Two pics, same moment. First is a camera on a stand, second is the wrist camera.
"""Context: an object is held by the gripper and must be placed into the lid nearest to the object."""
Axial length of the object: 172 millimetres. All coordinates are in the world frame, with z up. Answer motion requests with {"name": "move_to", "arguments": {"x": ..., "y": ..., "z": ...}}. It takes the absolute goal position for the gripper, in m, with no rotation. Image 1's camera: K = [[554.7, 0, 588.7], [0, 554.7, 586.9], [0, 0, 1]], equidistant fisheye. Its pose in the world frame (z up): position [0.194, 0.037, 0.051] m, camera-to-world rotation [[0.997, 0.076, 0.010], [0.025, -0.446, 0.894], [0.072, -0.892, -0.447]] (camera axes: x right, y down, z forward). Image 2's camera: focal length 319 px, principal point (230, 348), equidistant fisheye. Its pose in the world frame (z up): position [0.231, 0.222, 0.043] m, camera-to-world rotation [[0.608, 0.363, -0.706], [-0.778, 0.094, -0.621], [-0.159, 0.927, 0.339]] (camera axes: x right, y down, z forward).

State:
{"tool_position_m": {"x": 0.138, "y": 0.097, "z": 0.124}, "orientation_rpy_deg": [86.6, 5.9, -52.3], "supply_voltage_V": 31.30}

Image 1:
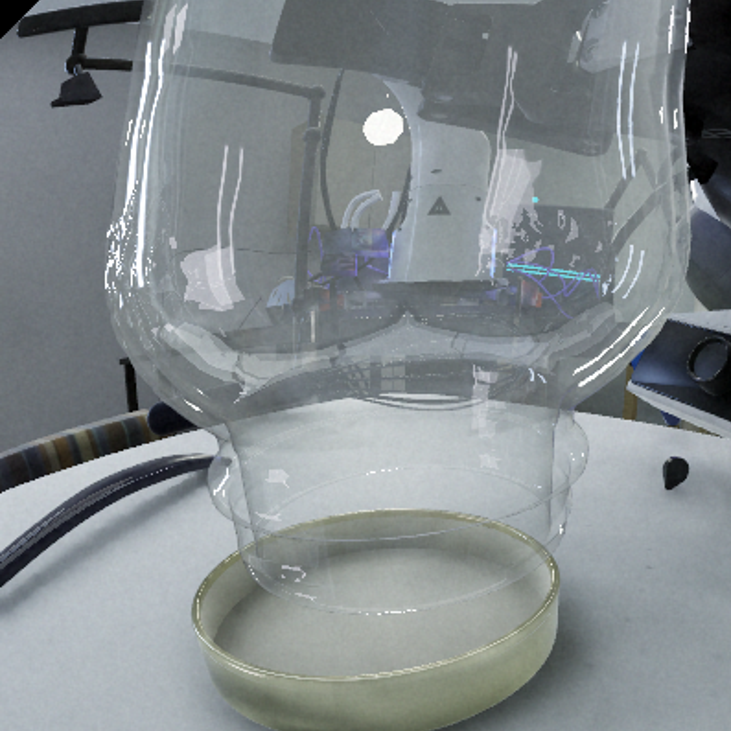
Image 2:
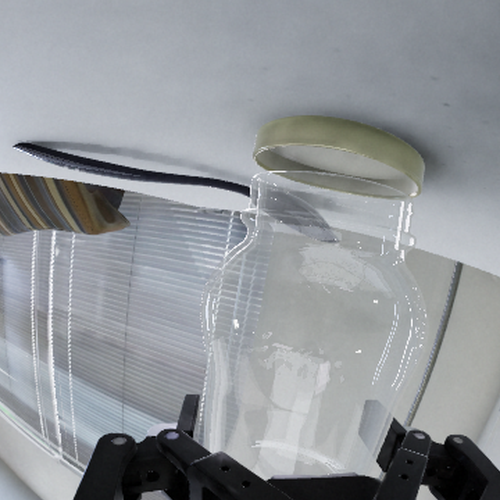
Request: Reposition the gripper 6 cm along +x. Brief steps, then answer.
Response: Now at {"x": 0.138, "y": 0.097, "z": 0.124}
Move by {"x": 0.060, "y": 0.000, "z": 0.000}
x: 0.138 + 0.060 = 0.198
y: 0.097 + 0.000 = 0.097
z: 0.124 + 0.000 = 0.124
So: {"name": "move_to", "arguments": {"x": 0.198, "y": 0.097, "z": 0.124}}

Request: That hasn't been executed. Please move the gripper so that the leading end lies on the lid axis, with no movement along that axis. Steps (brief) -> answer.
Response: Now at {"x": 0.138, "y": 0.097, "z": 0.124}
Move by {"x": -0.004, "y": -0.007, "z": 0.000}
x: 0.138 - 0.004 = 0.134
y: 0.097 - 0.007 = 0.090
z: 0.124 + 0.000 = 0.124
So: {"name": "move_to", "arguments": {"x": 0.134, "y": 0.090, "z": 0.124}}
